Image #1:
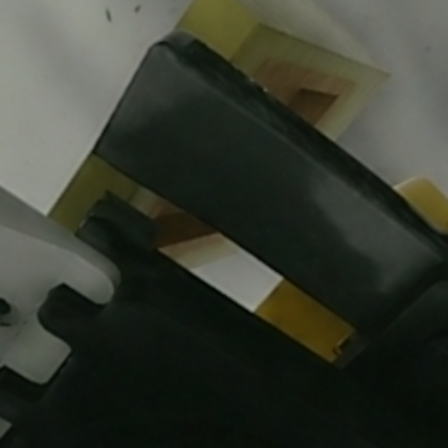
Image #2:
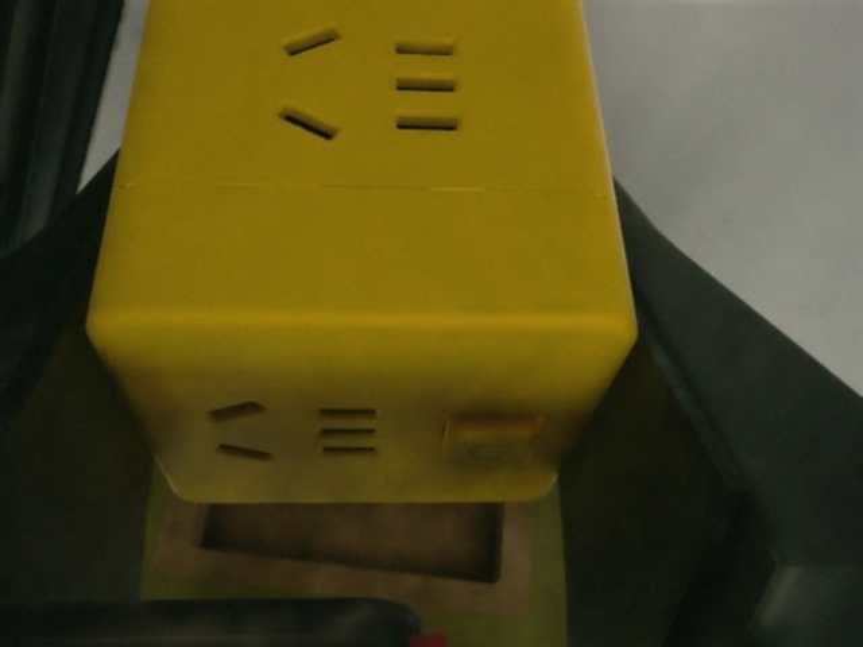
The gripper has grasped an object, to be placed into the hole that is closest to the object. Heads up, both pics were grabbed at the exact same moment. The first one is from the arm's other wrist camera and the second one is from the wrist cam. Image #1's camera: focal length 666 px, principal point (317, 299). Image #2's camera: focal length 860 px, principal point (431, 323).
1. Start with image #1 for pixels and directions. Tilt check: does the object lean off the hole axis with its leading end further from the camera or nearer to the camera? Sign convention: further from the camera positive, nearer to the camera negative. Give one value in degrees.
-0.2
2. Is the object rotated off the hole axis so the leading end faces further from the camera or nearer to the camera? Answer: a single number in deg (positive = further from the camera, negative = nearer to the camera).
-0.2
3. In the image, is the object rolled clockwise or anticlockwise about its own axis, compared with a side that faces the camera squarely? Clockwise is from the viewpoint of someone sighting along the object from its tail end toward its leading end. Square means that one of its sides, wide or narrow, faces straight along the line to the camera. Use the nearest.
Anticlockwise
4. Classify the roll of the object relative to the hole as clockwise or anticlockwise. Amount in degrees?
Anticlockwise, 7.5°
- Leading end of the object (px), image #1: (322, 255)
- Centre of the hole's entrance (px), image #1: (240, 170)
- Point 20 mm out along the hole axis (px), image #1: (286, 217)
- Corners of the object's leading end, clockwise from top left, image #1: (344, 207), (415, 172), (308, 288), (219, 348)
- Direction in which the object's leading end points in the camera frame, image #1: [-0.69, -0.72, 0.08]
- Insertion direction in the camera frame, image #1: [-0.69, -0.72, 0.08]
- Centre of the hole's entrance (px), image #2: (365, 424)
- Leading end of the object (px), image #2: (366, 347)
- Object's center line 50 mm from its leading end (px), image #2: (369, 164)
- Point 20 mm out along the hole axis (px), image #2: (366, 384)
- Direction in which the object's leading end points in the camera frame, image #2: [-0.08, 0.50, 0.86]
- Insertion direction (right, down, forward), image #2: [-0.07, 0.50, 0.86]
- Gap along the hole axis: 36 mm
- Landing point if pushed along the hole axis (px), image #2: (364, 426)
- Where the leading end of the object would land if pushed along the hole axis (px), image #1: (240, 170)
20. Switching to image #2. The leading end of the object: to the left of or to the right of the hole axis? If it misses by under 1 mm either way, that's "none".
none
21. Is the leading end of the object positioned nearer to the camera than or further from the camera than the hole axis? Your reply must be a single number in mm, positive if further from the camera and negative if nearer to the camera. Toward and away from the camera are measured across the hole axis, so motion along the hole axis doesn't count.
0
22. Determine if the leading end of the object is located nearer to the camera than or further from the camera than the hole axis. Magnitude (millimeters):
0 mm
